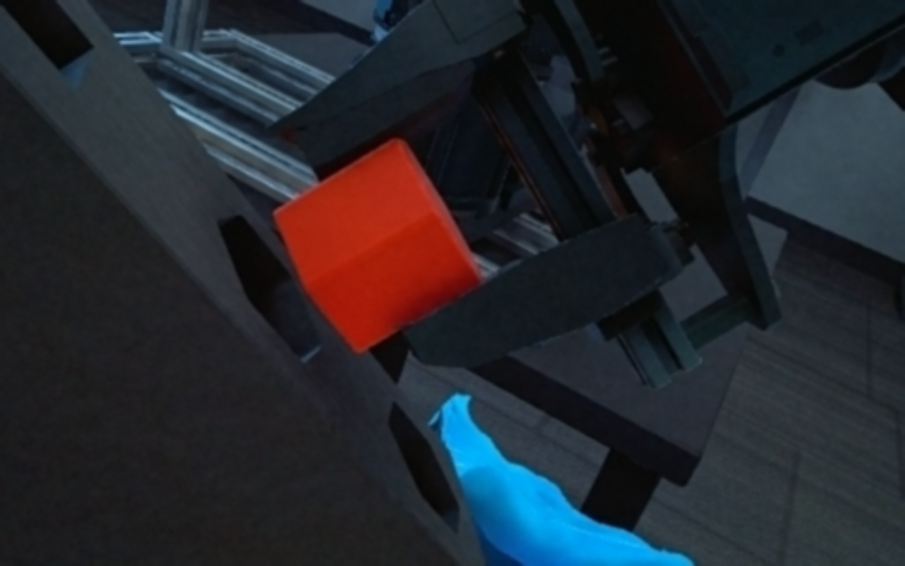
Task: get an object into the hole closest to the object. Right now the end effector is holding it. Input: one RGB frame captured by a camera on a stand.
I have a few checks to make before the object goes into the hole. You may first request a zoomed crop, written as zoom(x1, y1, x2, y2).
zoom(100, 130, 460, 490)
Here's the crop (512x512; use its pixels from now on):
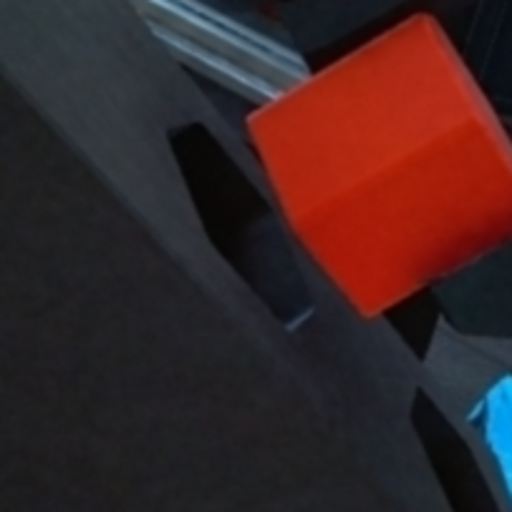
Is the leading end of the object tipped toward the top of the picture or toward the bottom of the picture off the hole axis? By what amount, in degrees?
0°
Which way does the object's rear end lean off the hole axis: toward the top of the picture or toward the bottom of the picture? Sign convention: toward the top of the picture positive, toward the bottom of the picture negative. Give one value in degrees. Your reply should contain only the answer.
0
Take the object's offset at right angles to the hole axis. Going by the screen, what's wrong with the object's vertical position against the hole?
It's low
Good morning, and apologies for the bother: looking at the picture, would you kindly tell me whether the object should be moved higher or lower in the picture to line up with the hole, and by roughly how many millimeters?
Higher, by 3.8 mm
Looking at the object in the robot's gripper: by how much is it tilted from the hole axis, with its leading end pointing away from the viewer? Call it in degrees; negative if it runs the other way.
1
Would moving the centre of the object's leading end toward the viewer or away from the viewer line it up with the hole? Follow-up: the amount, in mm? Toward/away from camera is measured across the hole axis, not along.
Away, 2.3 mm
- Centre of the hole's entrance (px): [243, 221]
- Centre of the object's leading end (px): [317, 210]
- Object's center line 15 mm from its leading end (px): [412, 154]
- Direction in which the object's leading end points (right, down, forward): [-0.86, 0.50, 0.10]
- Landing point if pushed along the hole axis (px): [254, 247]
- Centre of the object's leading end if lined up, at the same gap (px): [305, 184]
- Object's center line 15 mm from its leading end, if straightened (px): [411, 153]
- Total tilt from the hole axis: 1°
